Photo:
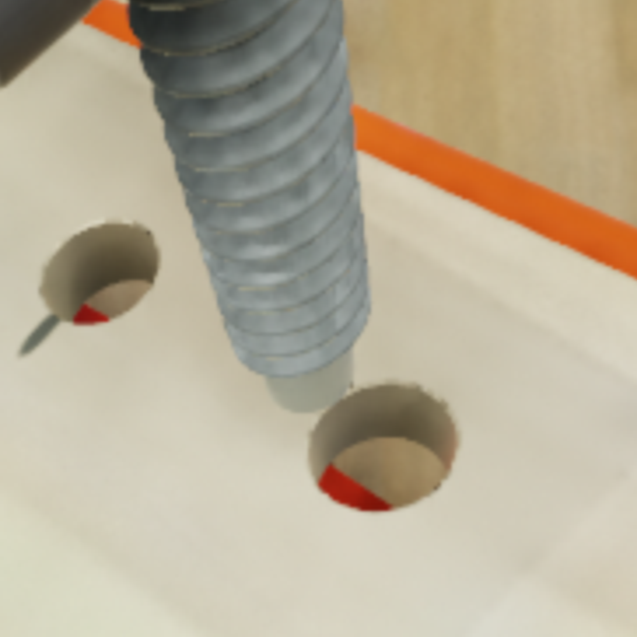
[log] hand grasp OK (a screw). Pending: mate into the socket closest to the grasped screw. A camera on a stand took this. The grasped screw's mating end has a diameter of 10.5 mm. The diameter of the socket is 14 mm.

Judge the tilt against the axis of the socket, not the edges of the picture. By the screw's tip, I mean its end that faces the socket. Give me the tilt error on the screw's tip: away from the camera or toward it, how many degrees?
Toward the camera, 1.8°
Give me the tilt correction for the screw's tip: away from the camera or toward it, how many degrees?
Away from the camera, 1.8°
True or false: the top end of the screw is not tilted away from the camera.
False
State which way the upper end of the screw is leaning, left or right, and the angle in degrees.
Left, 2.5 degrees
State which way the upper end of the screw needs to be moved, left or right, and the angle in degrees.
Right, 2.5 degrees
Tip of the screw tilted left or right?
Right
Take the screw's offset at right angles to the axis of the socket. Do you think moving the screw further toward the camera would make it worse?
Yes
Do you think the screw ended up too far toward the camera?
Yes
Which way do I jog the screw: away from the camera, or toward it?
away
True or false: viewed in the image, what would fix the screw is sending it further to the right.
True
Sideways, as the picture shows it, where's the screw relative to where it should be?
Too far left
